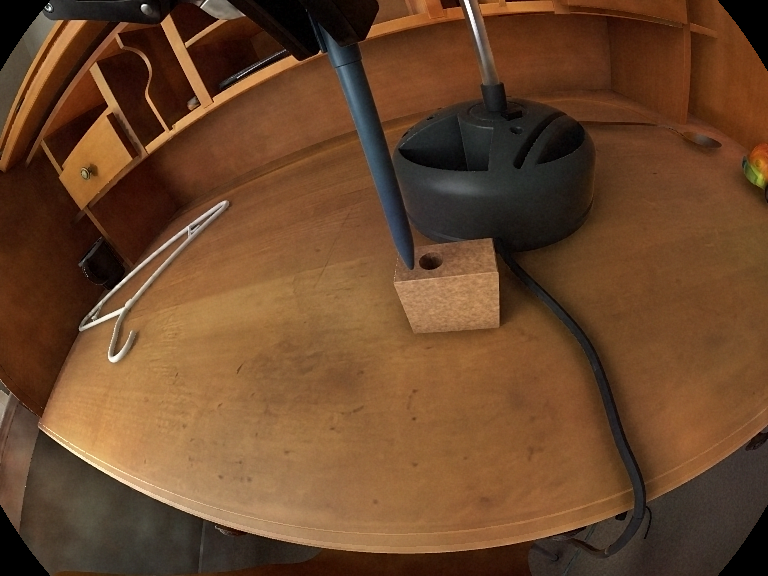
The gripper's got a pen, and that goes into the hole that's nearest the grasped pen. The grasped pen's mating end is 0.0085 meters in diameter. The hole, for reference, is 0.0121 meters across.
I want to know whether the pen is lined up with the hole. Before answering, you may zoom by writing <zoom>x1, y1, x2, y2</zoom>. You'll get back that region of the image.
<zoom>340, 190, 460, 310</zoom>
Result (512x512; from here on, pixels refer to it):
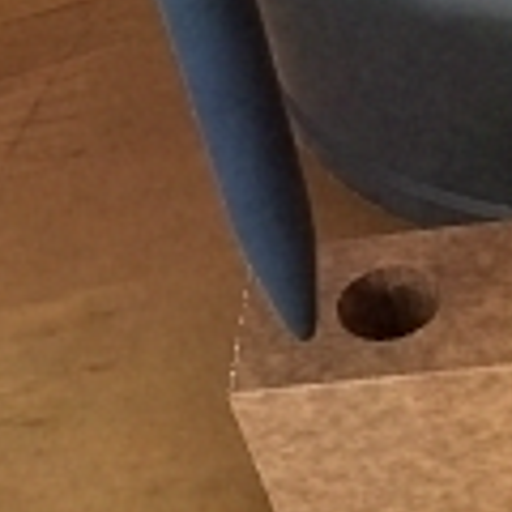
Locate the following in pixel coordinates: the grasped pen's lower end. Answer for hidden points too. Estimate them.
[306, 336]
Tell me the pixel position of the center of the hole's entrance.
[389, 302]
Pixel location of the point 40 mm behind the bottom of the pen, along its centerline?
[214, 23]
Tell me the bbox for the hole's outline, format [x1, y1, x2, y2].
[336, 265, 441, 340]
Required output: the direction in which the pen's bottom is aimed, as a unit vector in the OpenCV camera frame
[0.26, 0.67, 0.70]
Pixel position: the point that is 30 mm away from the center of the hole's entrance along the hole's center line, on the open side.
[329, 85]
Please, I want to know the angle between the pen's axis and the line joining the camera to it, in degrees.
47°
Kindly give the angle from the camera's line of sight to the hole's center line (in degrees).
48°
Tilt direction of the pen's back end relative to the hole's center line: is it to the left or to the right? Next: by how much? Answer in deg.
Right, 2°
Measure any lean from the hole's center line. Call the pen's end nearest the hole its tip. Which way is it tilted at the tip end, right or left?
left
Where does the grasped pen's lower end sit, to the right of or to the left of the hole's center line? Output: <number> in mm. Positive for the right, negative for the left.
-10.0
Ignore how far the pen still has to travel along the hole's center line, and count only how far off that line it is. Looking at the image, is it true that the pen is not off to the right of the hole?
Yes
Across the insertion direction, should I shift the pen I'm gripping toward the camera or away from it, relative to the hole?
I should shift it away from the camera.
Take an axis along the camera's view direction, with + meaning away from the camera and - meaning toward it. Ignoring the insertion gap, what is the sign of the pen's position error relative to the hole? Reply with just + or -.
-
